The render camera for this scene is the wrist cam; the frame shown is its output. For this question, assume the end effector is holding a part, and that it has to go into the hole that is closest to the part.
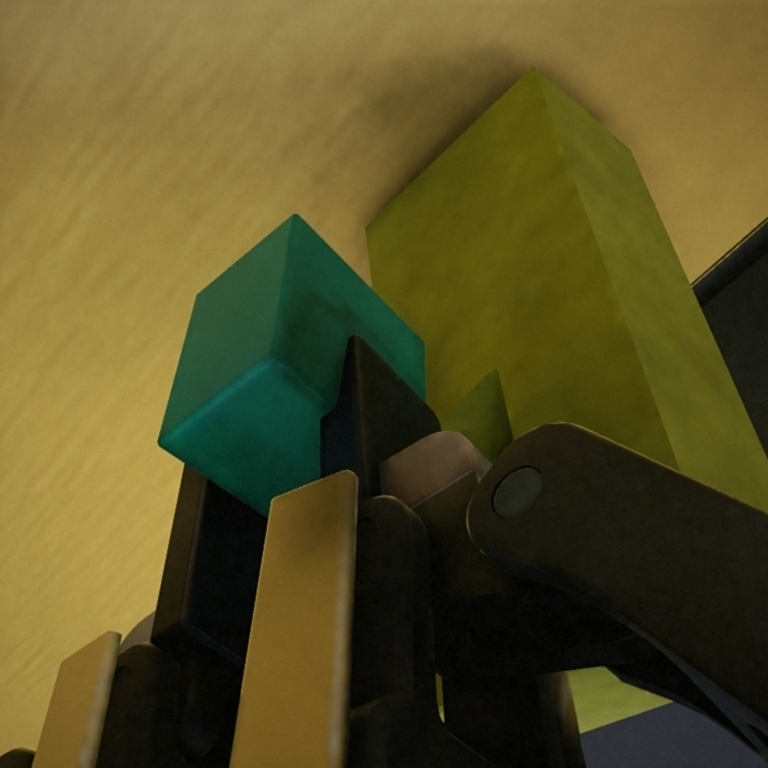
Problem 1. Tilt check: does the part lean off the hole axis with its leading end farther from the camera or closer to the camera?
Farther
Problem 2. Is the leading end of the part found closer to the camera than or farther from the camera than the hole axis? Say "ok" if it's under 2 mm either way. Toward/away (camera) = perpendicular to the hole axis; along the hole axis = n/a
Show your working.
Leading end at (376, 443), hole at (468, 477)
Gap along the axis ≈ 23.9 mm
Pushed straight in, it lands at (477, 483)
Its miss has a component of 10.0 px closer to the camera
Scale that way ≈ 3.76 px/mm
Offset = 10.0 / 3.76 = 2.7 mm
So: Closer
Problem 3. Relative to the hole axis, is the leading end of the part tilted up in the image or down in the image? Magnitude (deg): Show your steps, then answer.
Leading end at (376, 443)
30 mm back along its center line: (246, 337)
If it were straight, that would be at (218, 381)
The difference has a component of 50.8 px up in the image
At about 6.95 px/mm, that's 50.8 / 6.95 = 7.3 mm
Its rear end leans asin(7.3 / 30) = 14° that way, so its leading end points down in the image
So: Down, 14°
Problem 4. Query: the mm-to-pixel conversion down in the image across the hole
5.5
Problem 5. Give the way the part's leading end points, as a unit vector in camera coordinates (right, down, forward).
[0.62, 0.55, 0.56]
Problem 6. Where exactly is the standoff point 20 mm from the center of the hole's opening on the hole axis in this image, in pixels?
(386, 444)
